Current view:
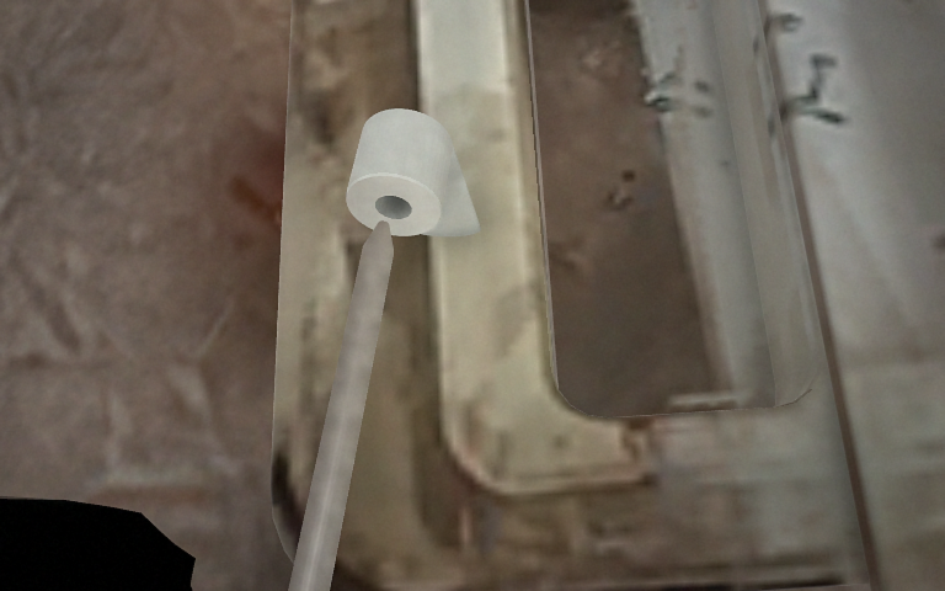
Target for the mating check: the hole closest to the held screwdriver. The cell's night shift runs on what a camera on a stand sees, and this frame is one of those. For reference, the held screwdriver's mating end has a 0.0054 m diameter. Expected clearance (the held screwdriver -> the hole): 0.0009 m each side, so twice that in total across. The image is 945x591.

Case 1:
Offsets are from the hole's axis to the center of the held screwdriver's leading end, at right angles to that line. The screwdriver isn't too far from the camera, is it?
No, it isn't.
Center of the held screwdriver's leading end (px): (384, 221)
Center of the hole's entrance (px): (393, 207)
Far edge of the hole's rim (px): (391, 218)
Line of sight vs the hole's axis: 53 deg
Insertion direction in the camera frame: [0.11, -0.84, 0.52]
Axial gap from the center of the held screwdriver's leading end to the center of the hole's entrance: 10 mm
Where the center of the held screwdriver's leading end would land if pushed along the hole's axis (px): (393, 177)
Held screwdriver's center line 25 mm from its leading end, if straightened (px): (356, 347)
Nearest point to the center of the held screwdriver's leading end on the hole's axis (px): (384, 250)
